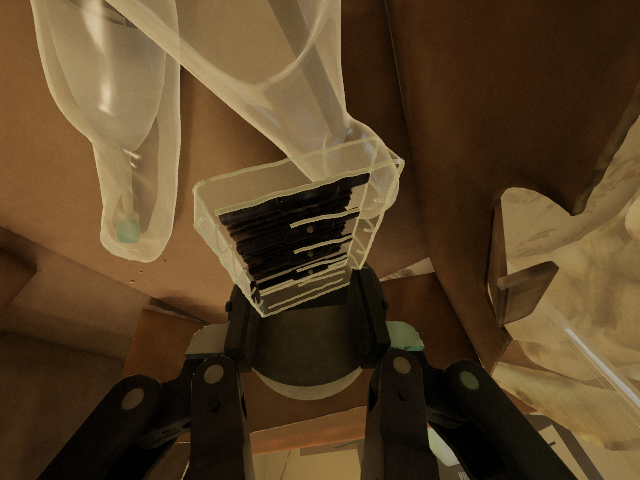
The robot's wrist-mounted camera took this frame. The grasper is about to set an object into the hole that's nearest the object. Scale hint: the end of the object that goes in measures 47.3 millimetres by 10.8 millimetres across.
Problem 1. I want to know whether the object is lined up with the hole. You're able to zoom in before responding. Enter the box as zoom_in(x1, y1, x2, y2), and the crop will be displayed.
zoom_in(170, 10, 480, 320)
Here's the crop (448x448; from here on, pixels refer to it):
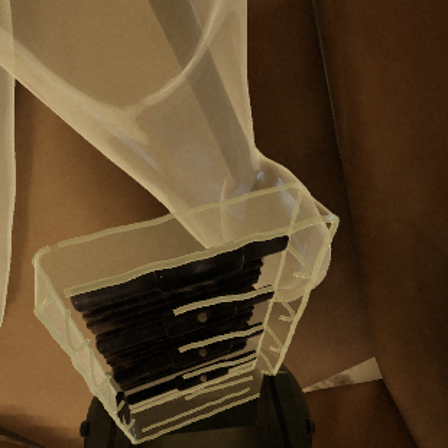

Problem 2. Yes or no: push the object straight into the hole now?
No. Swing the object's rear end 9.6° to the far side, pivoting on its leading end. Turn it 15.6° clockwise, as seen from its rear end. Then push it straight in.

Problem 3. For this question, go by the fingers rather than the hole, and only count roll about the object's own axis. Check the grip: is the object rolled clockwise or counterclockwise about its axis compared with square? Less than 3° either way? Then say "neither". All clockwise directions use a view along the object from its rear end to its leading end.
counterclockwise

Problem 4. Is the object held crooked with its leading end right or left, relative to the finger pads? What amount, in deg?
right, 3.4°

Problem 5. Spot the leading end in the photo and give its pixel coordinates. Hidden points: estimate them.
[198, 404]

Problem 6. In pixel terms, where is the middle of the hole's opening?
[198, 414]

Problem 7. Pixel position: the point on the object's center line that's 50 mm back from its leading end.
[194, 325]

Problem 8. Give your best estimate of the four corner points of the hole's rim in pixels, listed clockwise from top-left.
[128, 406], [263, 392], [270, 423], [126, 439]

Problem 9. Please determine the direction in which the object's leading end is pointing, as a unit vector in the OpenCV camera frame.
[-0.03, 0.51, 0.86]

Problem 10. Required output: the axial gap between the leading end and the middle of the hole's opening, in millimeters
7.4 mm

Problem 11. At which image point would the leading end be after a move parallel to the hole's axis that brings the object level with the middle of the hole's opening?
[199, 415]
